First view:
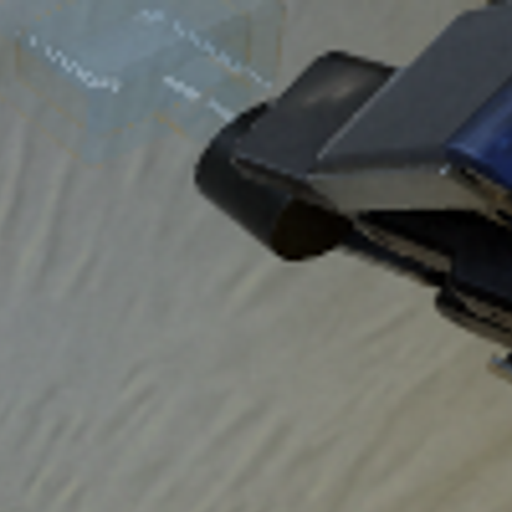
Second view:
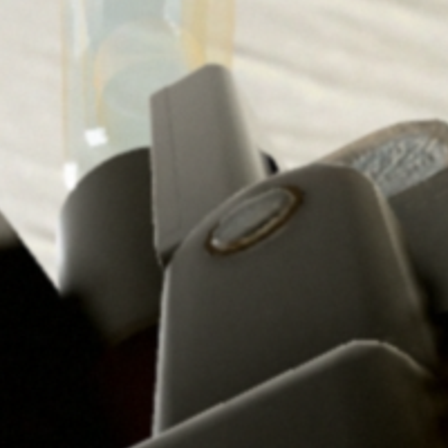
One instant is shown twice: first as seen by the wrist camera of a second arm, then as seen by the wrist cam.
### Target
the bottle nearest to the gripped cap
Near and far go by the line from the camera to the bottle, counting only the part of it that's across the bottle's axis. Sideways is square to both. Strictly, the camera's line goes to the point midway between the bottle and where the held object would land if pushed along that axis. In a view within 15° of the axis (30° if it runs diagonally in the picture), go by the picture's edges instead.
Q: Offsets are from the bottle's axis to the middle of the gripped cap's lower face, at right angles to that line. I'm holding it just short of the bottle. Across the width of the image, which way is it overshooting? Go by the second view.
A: To the left.

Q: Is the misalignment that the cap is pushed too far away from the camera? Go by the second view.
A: Yes
